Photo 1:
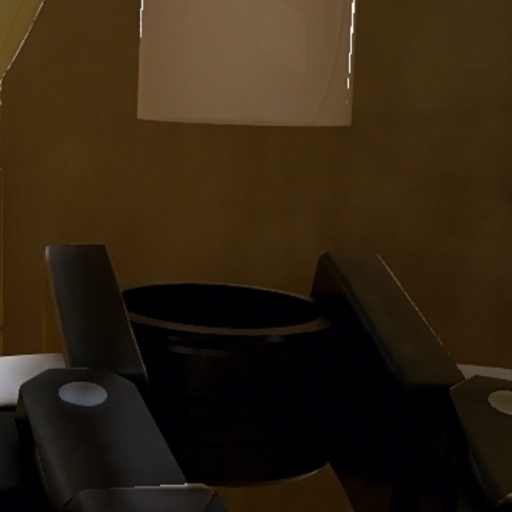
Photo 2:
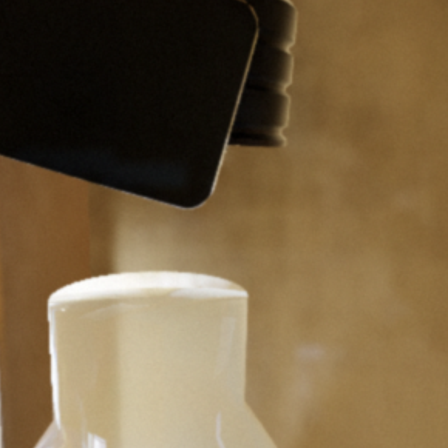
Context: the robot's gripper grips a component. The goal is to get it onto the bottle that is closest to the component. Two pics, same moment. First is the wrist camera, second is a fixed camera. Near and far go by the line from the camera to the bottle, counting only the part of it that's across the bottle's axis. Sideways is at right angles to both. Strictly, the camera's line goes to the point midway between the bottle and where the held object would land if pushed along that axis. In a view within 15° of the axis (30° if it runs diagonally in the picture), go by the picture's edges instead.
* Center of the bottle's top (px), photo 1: (242, 121)
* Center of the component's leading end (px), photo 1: (217, 304)
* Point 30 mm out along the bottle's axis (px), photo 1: (231, 368)
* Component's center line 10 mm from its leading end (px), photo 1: (212, 383)
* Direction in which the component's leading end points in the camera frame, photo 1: [0.03, -0.99, -0.14]
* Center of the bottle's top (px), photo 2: (154, 295)
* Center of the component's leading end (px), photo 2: (168, 132)
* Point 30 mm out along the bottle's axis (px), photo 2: (153, 71)
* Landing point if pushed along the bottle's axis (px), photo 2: (168, 299)
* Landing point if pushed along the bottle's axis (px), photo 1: (224, 120)

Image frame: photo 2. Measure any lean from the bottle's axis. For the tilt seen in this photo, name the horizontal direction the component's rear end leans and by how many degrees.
Right, 2°

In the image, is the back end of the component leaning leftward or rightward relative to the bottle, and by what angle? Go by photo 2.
Rightward, 2°

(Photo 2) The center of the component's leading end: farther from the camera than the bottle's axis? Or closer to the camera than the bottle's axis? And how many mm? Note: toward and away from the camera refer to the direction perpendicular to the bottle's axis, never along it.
1.9 mm closer
